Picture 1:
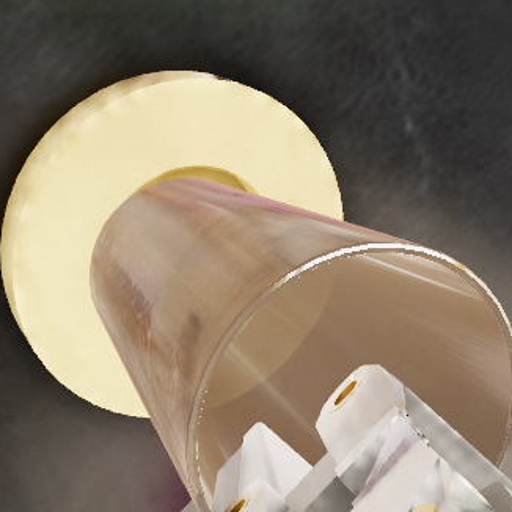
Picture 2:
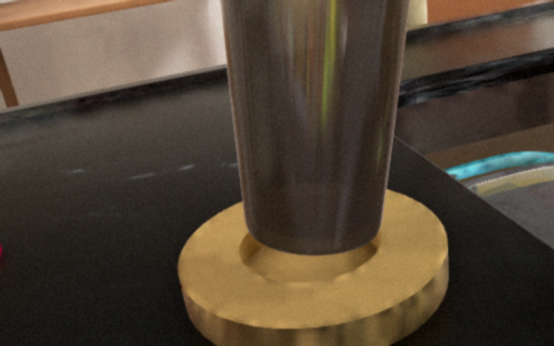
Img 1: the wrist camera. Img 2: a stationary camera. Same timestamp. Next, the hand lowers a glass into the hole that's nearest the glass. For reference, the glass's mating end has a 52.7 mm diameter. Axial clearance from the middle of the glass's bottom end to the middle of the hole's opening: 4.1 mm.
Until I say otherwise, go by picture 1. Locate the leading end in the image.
[179, 268]
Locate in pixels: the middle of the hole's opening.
[191, 258]
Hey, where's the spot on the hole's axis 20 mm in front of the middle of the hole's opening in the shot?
[219, 282]
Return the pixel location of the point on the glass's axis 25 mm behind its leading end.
[207, 292]
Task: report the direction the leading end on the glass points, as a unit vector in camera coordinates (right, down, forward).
[-0.36, -0.27, 0.89]
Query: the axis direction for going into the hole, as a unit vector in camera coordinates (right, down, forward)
[-0.44, -0.35, 0.83]
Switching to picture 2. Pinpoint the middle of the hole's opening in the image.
[309, 240]
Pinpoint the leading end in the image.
[312, 224]
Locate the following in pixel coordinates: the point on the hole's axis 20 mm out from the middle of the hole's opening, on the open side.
[303, 193]
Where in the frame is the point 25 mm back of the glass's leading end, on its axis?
[313, 163]
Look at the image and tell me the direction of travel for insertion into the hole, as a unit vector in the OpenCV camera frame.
[0.14, 0.90, 0.40]
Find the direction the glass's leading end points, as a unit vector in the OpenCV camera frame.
[0.02, 0.92, 0.39]
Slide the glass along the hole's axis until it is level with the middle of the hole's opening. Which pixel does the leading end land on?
[314, 233]
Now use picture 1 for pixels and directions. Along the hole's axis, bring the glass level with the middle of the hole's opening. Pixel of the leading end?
[173, 263]
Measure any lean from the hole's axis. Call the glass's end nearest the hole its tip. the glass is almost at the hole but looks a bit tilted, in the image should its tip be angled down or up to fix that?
its tip should be angled up.
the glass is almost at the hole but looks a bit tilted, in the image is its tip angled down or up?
its tip is angled down.
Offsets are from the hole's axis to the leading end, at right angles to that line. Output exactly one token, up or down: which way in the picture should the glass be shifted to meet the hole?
up
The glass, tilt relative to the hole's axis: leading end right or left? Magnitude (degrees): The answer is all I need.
5° right
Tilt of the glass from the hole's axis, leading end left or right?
right
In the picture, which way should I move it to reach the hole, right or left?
right
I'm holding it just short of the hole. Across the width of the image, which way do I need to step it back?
To the right.
